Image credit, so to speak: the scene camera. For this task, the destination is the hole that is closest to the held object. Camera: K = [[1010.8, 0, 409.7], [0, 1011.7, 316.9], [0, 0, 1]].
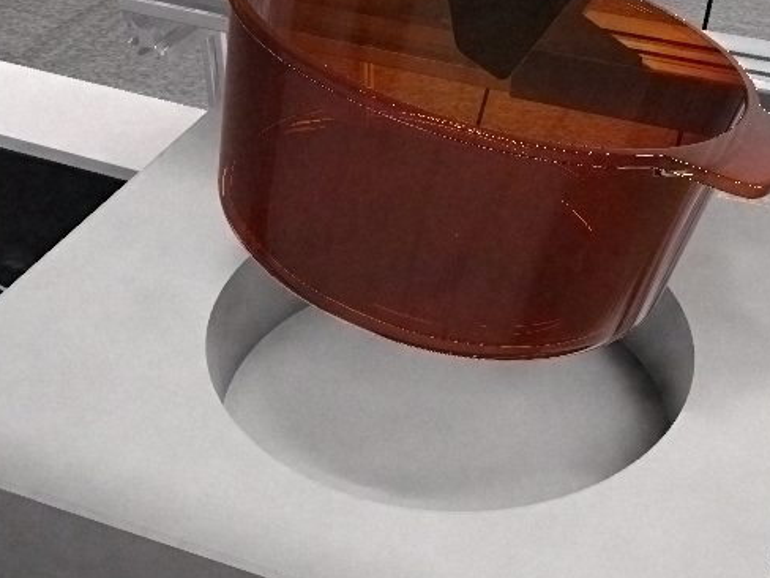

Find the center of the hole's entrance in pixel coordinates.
[449, 323]
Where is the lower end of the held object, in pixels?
[441, 225]
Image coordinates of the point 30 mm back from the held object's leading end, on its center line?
[485, 70]
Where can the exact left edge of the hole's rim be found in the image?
[210, 313]
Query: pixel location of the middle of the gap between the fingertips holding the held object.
[479, 57]
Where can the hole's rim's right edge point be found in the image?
[691, 333]
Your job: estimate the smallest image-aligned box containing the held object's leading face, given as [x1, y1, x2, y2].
[222, 120, 651, 368]
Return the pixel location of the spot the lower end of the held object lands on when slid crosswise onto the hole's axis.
[450, 284]
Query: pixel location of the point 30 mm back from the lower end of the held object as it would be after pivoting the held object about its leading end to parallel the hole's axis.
[447, 70]
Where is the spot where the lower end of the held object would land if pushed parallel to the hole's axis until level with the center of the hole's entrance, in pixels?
[440, 263]
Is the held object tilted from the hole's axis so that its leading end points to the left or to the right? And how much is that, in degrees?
Left, 12°
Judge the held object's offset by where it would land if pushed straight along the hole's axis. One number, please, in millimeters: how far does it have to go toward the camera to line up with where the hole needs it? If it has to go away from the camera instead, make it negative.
+17.3 mm
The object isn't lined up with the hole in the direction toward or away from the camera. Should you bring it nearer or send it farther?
Nearer
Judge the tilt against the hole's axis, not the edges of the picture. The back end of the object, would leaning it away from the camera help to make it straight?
No
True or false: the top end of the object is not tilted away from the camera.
False
